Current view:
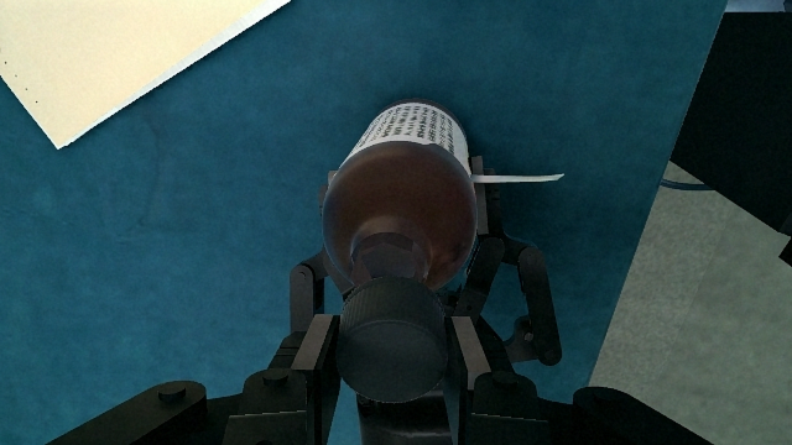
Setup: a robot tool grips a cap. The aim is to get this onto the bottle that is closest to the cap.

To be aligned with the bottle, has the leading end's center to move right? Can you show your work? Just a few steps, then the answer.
Leading end at [393, 318], bottle at [386, 276]
Gap along the axis ≈ 25.6 mm
Pushed straight on, it lands at [399, 278]
Its miss has a component of 13.0 px right
Scale that way ≈ 3.02 px/mm
Offset = 13.0 / 3.02 = 4.3 mm
Answer: no

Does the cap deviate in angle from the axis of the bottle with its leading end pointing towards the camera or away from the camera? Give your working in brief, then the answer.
If it were straight, the cap would be seen about 31° from end-on
It's seen about 37° from end-on
Its rear end leans 37 - 31 = 6° away from the camera, so its leading end points towards the camera
Answer: towards

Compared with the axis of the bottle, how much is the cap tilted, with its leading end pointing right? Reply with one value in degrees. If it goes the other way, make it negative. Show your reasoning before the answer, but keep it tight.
Leading end at [393, 318]
10 mm back along its center line: [392, 341]
If it were straight, that would be at [389, 337]
The difference has a component of 3.0 px right
At about 3.69 px/mm, that's 3.0 / 3.69 = 0.8 mm
Its rear end leans asin(0.8 / 10) = 5° that way, so its leading end points left
Answer: -5

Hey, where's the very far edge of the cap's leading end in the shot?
[384, 358]

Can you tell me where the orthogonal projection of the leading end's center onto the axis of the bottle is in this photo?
[378, 315]
